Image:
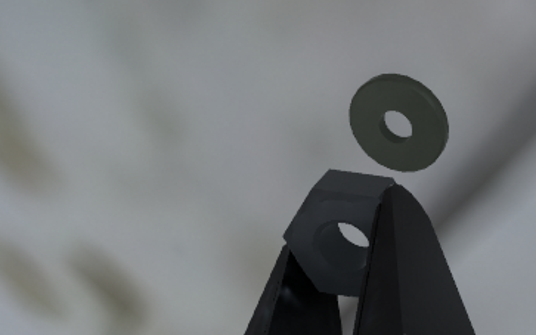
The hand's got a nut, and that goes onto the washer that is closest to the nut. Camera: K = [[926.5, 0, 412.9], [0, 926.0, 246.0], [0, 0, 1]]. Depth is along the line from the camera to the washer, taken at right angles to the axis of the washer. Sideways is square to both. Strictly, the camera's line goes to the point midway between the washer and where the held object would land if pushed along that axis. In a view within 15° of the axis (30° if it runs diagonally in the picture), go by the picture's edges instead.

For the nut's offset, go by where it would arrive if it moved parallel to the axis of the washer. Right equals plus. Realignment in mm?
-5.2 mm
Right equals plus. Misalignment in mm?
5.2 mm
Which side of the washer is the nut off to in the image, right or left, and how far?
Right, 5.2 mm
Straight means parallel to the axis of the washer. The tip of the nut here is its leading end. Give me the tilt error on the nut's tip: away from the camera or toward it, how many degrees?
Away from the camera, 10°
